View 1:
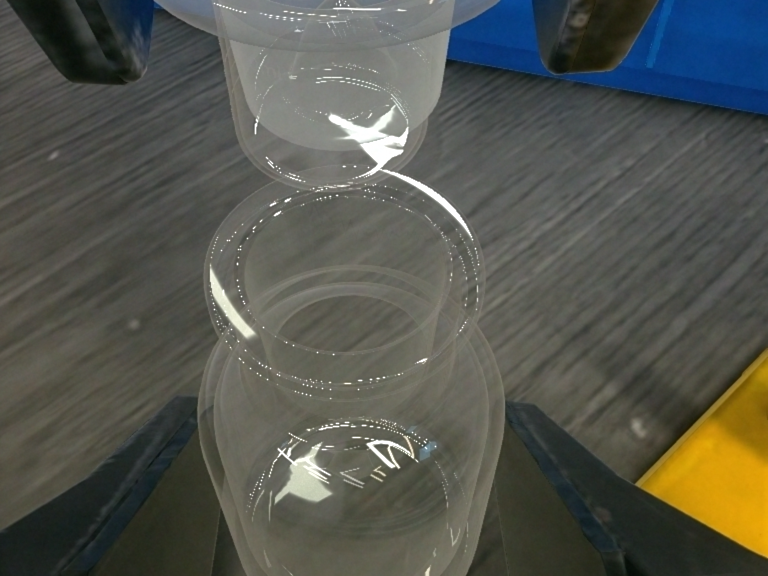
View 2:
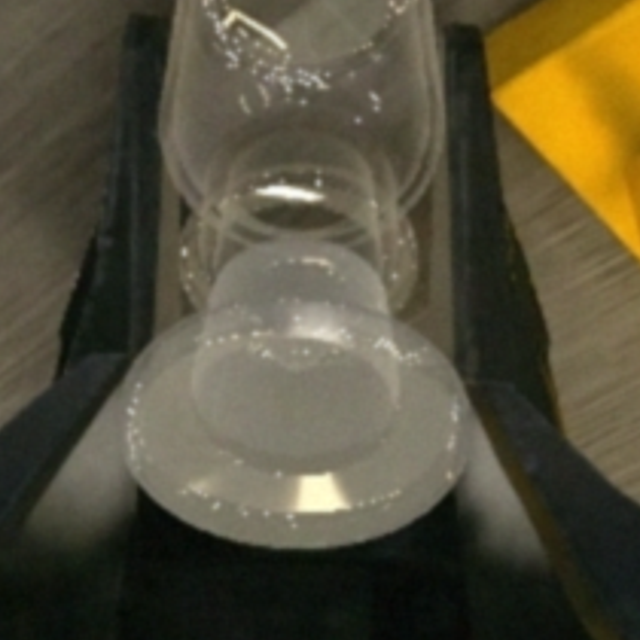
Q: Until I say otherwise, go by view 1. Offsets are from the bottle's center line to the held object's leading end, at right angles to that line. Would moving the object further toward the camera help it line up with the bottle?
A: Yes
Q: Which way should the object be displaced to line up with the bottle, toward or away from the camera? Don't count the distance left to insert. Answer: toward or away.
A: toward
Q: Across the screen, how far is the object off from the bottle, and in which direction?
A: 0.8 mm to the right
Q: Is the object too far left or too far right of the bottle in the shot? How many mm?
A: Right, 0.8 mm
